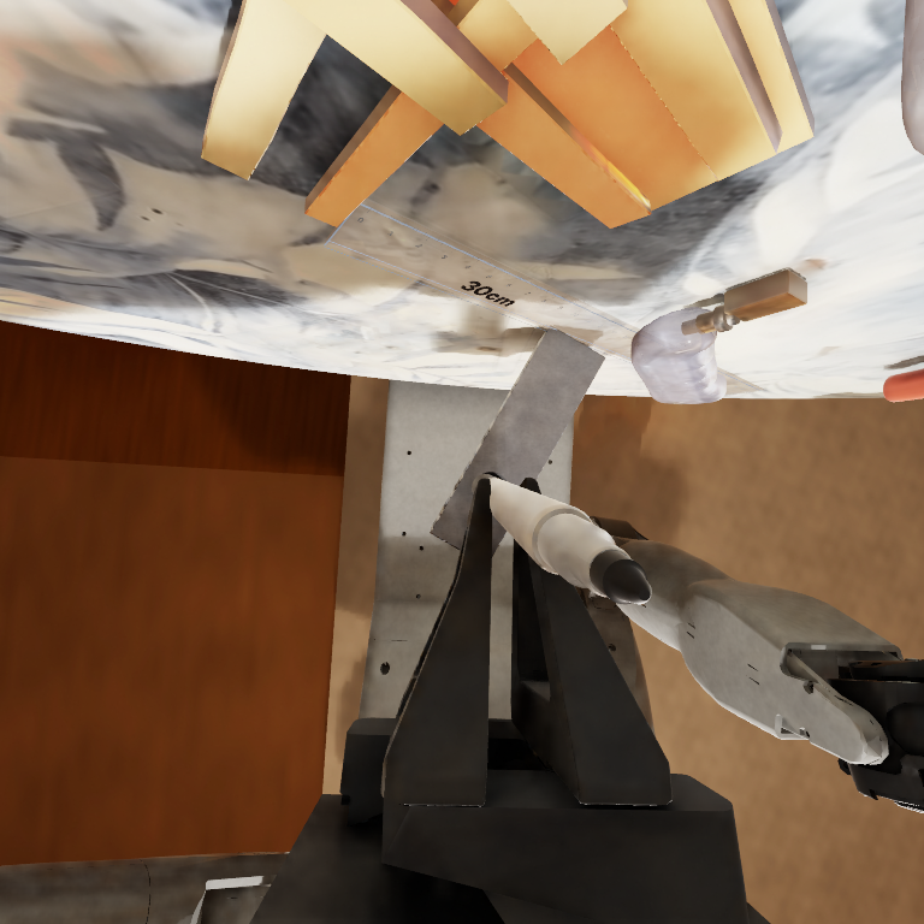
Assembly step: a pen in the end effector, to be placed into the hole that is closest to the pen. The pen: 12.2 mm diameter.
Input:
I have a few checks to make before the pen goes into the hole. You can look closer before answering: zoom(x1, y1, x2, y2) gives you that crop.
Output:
zoom(430, 440, 560, 570)
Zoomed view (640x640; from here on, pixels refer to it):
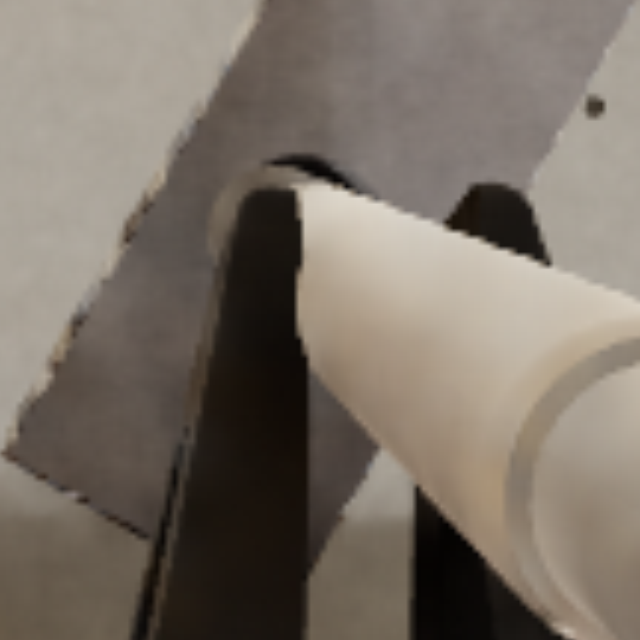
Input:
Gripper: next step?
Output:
Tilt the pen's tail end 2° toward the top of the picture, pivoting on its leading end. Shift the pen 0.39 cm to the right. Then guide it straight in.
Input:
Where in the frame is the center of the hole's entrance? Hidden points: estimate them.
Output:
(301, 247)
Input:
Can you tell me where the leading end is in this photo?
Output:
(271, 231)
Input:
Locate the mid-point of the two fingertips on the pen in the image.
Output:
(368, 208)
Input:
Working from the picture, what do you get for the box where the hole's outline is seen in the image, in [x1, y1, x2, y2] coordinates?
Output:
[211, 156, 392, 338]
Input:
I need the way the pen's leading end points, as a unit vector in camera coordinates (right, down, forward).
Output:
[-0.06, -0.02, 1.00]
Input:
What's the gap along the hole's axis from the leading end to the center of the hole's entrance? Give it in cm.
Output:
Can't tell exactly when looking along the axis: roughly 0.00 to 2.10 cm. A side view would help.
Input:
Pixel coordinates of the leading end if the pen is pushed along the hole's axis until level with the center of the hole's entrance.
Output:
(261, 227)
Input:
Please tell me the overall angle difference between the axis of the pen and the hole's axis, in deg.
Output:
3
